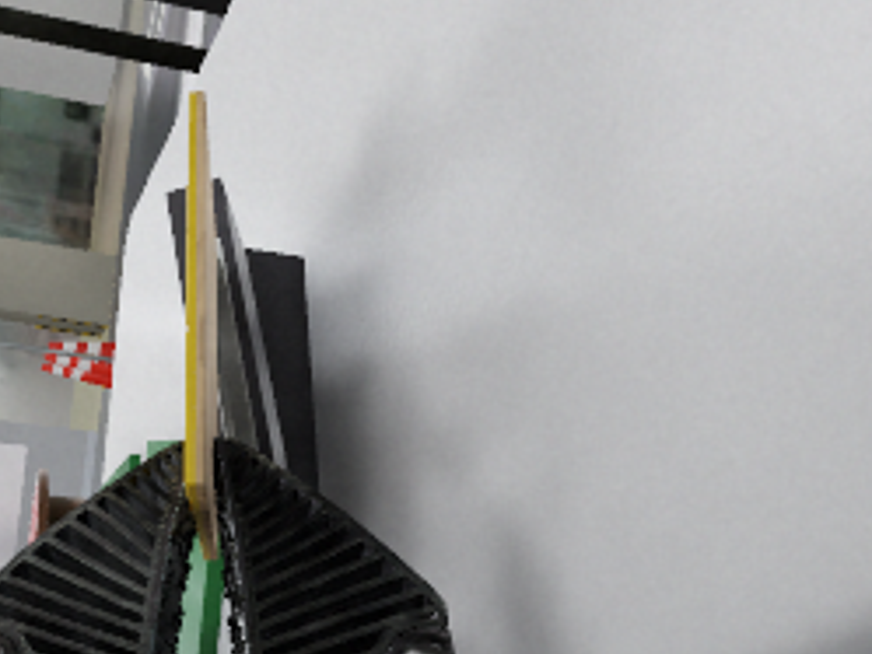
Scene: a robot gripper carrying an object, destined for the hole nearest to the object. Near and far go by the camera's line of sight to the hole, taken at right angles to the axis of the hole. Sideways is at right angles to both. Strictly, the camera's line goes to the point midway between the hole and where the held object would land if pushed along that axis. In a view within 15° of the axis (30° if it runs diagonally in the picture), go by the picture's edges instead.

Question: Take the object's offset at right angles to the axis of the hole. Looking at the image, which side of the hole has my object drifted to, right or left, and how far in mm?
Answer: Left, 4.2 mm

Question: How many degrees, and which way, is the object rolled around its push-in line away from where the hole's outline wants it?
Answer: 8.5° clockwise.

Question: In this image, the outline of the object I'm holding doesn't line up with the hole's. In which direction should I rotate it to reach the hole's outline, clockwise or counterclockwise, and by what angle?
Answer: Counterclockwise, 8.5°.

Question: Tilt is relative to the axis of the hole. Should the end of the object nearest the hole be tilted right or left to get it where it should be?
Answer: right

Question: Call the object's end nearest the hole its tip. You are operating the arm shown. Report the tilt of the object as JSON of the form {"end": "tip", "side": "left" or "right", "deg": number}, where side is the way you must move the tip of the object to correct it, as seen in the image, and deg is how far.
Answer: {"end": "tip", "side": "right", "deg": 9.1}

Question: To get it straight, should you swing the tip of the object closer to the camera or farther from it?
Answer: closer

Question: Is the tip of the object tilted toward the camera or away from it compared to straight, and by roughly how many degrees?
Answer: Away from the camera, 4.8°
